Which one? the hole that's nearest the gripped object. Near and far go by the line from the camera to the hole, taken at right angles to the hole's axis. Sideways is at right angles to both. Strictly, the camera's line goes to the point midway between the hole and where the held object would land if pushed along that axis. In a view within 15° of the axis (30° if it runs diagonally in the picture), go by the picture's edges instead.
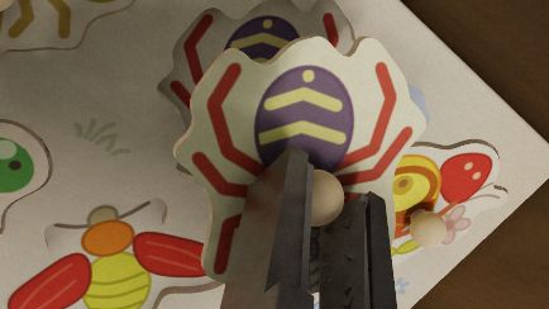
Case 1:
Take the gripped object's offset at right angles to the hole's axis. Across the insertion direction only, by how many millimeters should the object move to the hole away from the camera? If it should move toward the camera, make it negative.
+9.2 mm

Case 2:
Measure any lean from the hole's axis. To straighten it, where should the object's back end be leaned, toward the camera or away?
It should be leaned away from the camera.

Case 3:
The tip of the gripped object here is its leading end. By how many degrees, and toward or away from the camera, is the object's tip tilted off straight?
18 degrees, away from the camera.
